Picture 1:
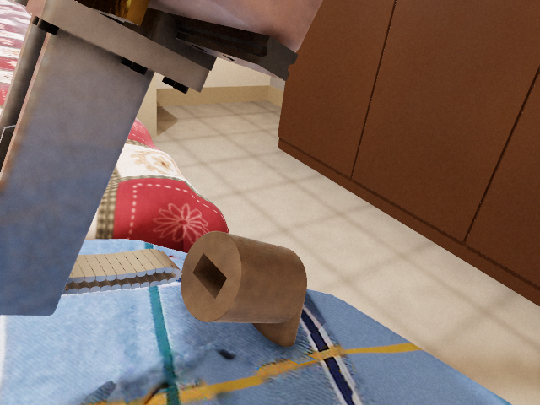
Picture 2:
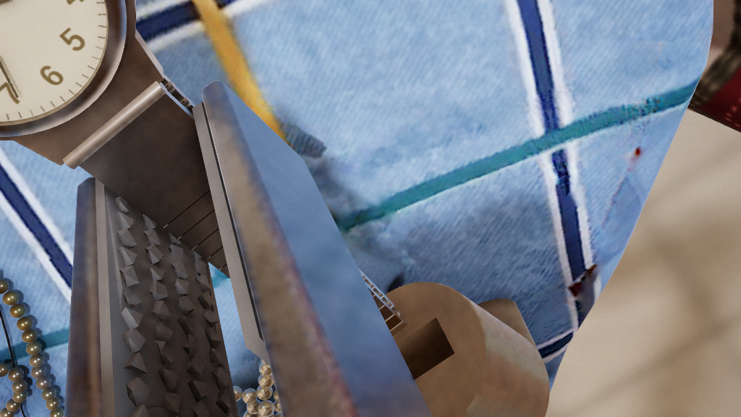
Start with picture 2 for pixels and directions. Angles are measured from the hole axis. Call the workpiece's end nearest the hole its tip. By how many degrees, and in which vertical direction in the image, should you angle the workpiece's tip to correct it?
13° up
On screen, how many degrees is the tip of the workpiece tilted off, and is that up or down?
13°, down
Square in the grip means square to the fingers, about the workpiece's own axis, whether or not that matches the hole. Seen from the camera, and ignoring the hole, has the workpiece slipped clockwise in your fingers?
No
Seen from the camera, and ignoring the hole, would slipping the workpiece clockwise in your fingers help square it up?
Yes
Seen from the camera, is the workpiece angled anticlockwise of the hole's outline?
Yes
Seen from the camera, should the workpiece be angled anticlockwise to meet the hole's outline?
No
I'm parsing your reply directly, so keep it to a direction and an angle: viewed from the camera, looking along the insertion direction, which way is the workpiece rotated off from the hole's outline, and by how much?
counterclockwise 7°
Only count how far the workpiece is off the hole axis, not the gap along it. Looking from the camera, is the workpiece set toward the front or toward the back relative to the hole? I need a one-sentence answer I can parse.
It is set toward the front.
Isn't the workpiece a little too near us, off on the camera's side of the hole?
Yes
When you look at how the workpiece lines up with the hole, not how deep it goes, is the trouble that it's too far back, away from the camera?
No
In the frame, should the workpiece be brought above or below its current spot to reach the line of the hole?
Above
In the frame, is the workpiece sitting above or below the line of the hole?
Below
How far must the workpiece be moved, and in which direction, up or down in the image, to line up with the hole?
0.8 mm up
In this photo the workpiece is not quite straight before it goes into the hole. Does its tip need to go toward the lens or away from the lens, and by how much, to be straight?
Away from the lens, 9°
